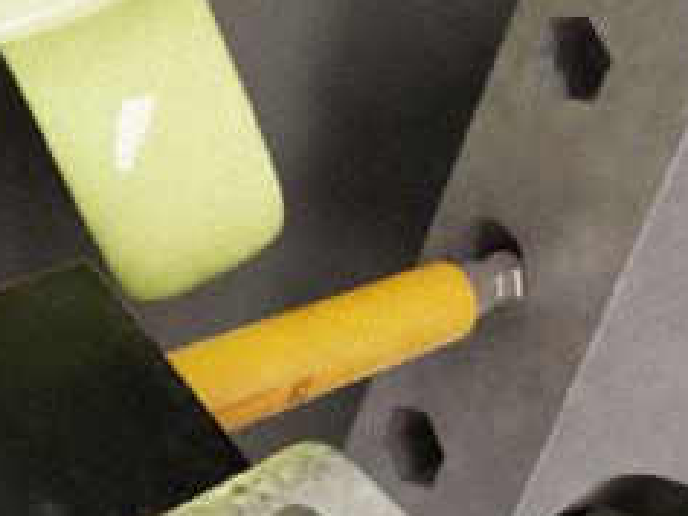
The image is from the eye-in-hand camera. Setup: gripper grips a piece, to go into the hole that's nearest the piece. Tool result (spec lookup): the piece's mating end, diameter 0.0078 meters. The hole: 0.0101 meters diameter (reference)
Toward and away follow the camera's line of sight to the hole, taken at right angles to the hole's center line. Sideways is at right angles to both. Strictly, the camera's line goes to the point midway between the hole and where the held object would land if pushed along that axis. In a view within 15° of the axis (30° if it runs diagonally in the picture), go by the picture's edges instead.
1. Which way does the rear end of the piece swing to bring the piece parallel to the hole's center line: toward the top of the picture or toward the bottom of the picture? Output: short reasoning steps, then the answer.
Leading end at (514, 274)
30 mm back along its center line: (315, 349)
If it were straight, that would be at (308, 333)
The difference has a component of 17.6 px toward the bottom of the picture
At about 11.25 px/mm, that's 17.6 / 11.25 = 1.6 mm
Its rear end leans asin(1.6 / 30) = 3° that way, so its leading end points toward the top of the picture
So: Up
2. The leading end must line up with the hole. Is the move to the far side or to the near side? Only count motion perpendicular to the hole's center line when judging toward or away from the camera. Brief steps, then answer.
Leading end at (514, 274), hole at (488, 263)
Gap along the axis ≈ 0.5 mm
Pushed straight in, it lands at (517, 273)
Its miss has a component of 25.7 px to the near side
Scale that way ≈ 6.86 px/mm
Offset = 25.7 / 6.86 = 3.7 mm
So: Far side
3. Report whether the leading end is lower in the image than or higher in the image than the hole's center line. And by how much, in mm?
1.8 mm lower
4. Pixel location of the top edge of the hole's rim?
(474, 218)
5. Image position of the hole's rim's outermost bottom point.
(501, 310)
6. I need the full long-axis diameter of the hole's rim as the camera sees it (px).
95
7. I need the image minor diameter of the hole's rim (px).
67
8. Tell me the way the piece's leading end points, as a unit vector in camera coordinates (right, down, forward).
[0.72, -0.05, 0.70]
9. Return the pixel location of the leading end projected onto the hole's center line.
(485, 264)
